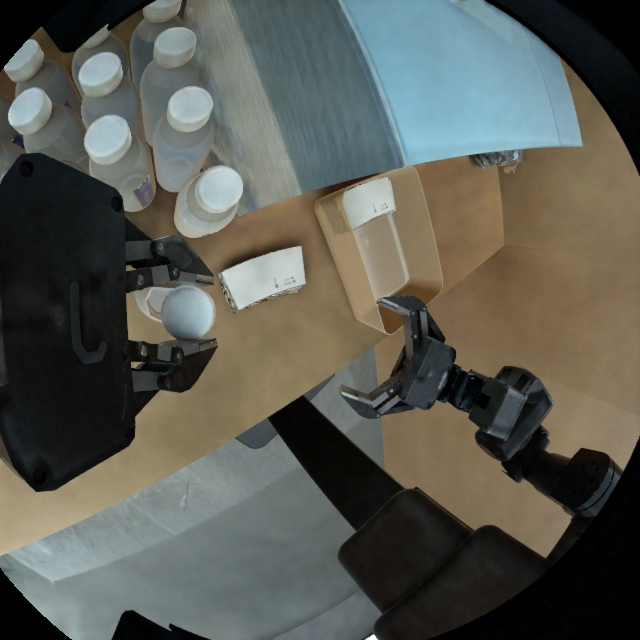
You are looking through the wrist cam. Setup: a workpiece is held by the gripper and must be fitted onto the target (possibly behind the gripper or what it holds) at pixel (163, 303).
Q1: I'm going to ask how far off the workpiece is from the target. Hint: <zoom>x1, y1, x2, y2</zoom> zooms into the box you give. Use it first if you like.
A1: <zoom>120, 220, 280, 380</zoom>
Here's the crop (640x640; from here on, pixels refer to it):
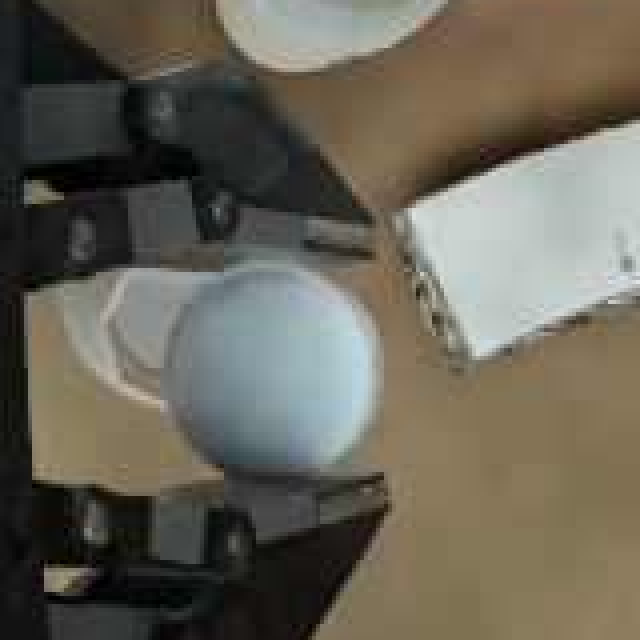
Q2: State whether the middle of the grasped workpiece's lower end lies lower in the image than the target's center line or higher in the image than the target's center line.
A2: Lower
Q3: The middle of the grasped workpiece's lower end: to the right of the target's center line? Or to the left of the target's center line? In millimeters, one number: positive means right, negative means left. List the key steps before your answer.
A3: Leading end at [281, 371], target at [174, 334]
Gap along the axis ≈ 17.6 mm
Pushed straight on, it lands at [273, 348]
Its miss has a component of 96.7 px right
Scale that way ≈ 5.75 px/mm
Offset = 96.7 / 5.75 = 16.8 mm
So: 16.8
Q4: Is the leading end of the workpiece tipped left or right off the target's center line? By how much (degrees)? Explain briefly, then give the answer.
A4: Leading end at [281, 371]
10 mm back along its center line: [273, 372]
If it were straight, that would be at [287, 386]
The difference has a component of 11.9 px left
At about 6.63 px/mm, that's 11.9 / 6.63 = 1.8 mm
Its tail end leans asin(1.8 / 10) = 10° that way, so its leading end points right
So: Right, 10°
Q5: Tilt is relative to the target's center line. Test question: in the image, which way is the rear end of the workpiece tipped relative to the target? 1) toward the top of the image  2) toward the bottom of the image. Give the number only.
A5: 1
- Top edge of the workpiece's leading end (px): [274, 267]
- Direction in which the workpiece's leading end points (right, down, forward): [-0.33, -0.03, 0.94]
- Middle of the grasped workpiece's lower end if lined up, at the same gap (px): [173, 356]
